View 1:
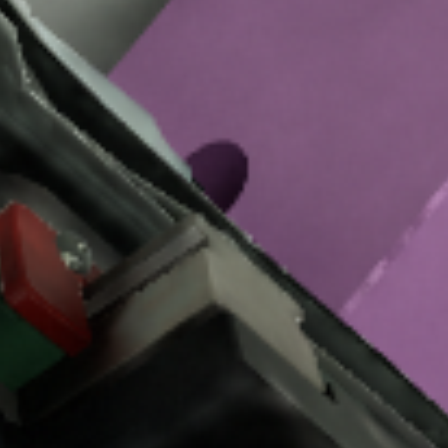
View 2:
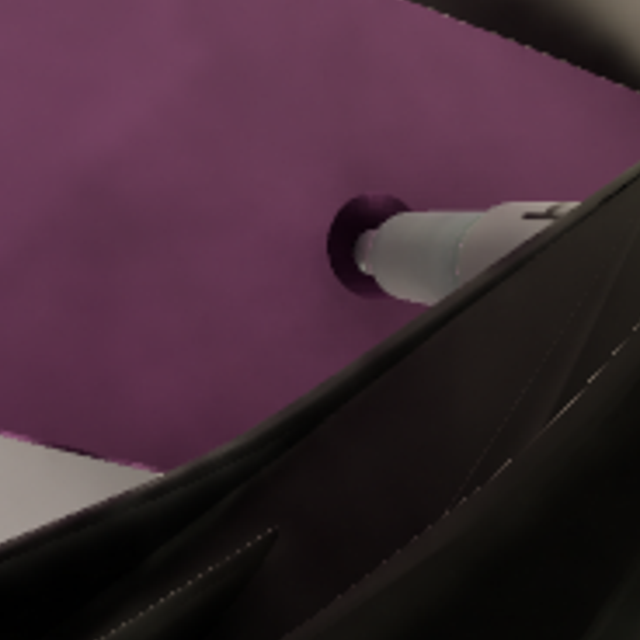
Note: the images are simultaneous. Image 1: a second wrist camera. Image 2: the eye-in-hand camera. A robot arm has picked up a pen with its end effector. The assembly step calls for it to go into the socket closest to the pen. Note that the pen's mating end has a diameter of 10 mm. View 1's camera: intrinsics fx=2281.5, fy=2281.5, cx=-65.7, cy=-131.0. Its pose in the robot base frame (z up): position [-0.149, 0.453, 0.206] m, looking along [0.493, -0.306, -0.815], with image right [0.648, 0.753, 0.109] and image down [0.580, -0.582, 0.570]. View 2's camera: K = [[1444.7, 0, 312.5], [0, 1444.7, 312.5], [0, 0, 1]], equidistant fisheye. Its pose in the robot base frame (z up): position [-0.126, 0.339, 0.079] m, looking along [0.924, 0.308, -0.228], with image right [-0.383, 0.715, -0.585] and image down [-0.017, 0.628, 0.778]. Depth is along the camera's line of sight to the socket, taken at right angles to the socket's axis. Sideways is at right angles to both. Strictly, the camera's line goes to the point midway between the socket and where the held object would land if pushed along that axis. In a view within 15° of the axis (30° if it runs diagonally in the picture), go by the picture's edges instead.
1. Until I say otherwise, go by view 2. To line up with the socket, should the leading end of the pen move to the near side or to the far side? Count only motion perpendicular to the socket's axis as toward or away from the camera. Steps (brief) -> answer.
View 2: leading end at [360, 250], socket at [376, 245]
View 1: leading end at [197, 199], socket at [205, 185]
Let g be the gap along the axis, d the offset away from view 2's camera, and s the offset downward in view 2
s ≈ 0.4 mm
In view 2 it looks -1.6 mm out along the axis: 0.42 g + 0.91 d = -1.6
In view 1 it looks -0.3 mm out along the axis: 0.77 g + 0.22 d - 0.6 s = -0.3
Solving: g = 0.5 mm, d = -2.0 mm
Answer: far side
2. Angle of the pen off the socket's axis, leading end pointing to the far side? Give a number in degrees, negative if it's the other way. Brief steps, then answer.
If it were straight, the pen would be seen about 24° from end-on
It's seen about 21° from end-on
Its tail end leans 24 - 21 = 3° to the near side, so its leading end points to the far side
Answer: 3
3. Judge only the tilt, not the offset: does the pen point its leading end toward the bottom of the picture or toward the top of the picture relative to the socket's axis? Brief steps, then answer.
Leading end at [360, 250]
20 mm back along its center line: [444, 259]
If it were straight, that would be at [457, 245]
The difference has a component of 13.0 px toward the bottom of the picture
At about 11.73 px/mm, that's 13.0 / 11.73 = 1.1 mm
Its tail end leans asin(1.1 / 20) = 3° that way, so its leading end points toward the top of the picture
Answer: up
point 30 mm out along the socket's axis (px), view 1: [20, 24]
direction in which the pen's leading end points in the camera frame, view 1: [0.64, 0.52, 0.56]
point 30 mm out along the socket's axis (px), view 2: [534, 236]
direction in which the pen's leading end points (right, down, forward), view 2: [-0.33, -0.08, 0.94]
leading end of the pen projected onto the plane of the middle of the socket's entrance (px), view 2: [358, 250]
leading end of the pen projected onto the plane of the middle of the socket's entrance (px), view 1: [199, 202]
